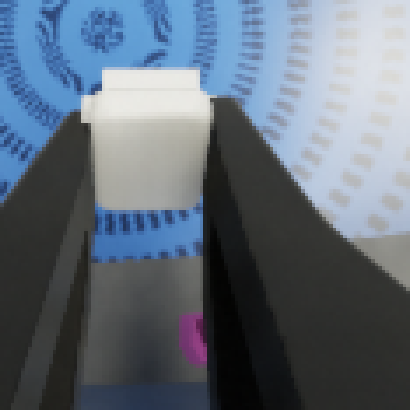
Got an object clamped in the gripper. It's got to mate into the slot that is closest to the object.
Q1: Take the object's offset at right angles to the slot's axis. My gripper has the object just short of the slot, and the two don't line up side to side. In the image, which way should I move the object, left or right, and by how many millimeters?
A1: Right, 5.9 mm
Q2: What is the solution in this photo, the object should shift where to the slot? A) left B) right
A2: B
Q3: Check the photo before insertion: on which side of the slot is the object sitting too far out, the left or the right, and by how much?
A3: The left, 5.9 mm
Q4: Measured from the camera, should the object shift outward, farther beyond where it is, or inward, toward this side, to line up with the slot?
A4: Inward
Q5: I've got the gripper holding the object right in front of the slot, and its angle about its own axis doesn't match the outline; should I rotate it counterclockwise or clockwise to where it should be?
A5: Rotate it 4° clockwise.
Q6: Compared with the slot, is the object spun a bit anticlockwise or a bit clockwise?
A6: anticlockwise
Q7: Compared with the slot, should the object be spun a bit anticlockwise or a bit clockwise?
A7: clockwise
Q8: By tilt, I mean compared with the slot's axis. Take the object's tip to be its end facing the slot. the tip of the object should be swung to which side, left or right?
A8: right
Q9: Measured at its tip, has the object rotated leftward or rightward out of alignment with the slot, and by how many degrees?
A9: Leftward, 11°
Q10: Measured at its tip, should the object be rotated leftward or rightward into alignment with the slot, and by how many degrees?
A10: Rightward, 11°
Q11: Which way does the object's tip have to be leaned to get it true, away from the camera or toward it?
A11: Toward
